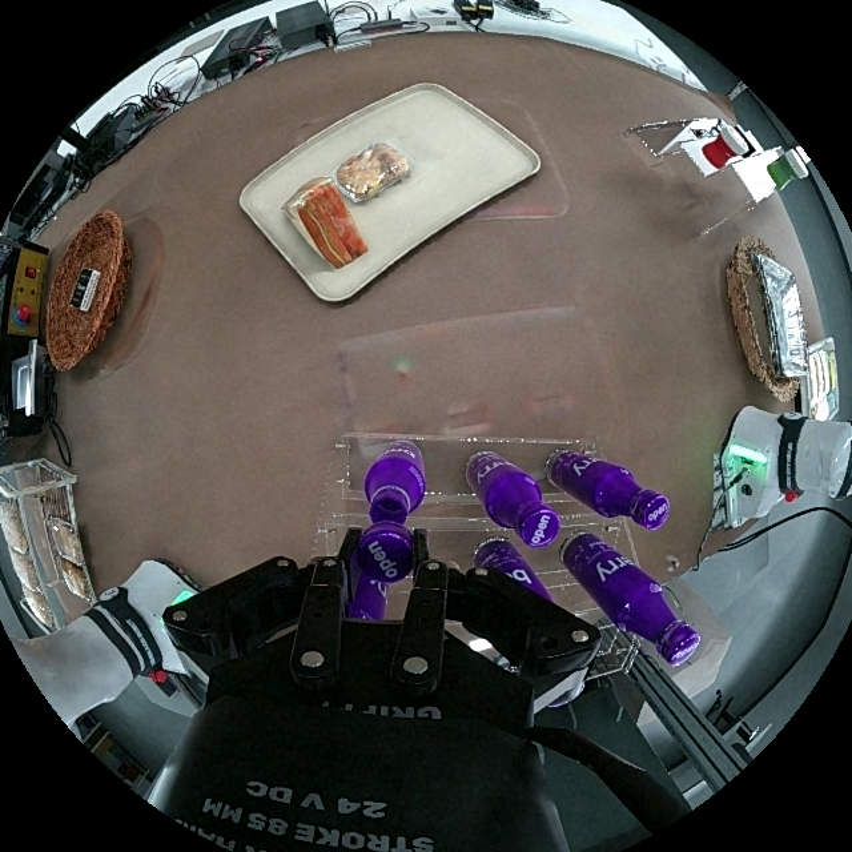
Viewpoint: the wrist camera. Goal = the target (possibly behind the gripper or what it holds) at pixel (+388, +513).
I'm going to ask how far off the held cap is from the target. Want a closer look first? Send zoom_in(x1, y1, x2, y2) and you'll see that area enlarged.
zoom_in(310, 470, 450, 610)
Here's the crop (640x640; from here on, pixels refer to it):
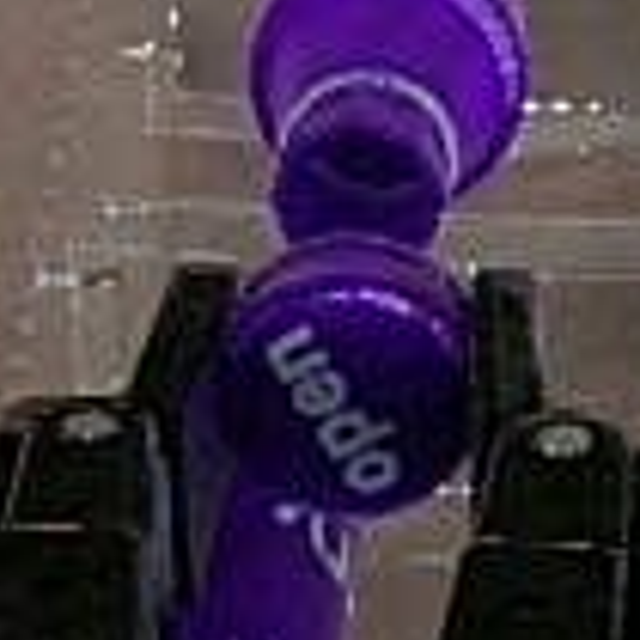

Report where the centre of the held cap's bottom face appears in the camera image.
(355, 354)

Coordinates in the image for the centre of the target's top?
(357, 200)

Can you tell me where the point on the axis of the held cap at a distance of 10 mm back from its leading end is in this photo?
(349, 383)

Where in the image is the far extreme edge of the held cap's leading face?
(331, 466)

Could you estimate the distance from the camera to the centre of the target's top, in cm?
20.0 cm

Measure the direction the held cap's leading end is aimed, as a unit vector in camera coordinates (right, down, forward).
[-0.04, 0.05, 1.00]

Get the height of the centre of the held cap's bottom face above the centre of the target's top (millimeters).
32 mm

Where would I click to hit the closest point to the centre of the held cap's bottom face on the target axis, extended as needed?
(334, 296)

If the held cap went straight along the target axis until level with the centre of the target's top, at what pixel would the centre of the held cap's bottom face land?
(375, 251)

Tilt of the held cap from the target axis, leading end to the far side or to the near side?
far side

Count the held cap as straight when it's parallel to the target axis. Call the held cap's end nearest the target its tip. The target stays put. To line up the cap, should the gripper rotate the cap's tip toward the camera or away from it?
Rotate the tip 7° toward the camera.

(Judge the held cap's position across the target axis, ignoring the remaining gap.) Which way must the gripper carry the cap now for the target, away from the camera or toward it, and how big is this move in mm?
Toward the camera, 7 mm.

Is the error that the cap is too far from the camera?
Yes
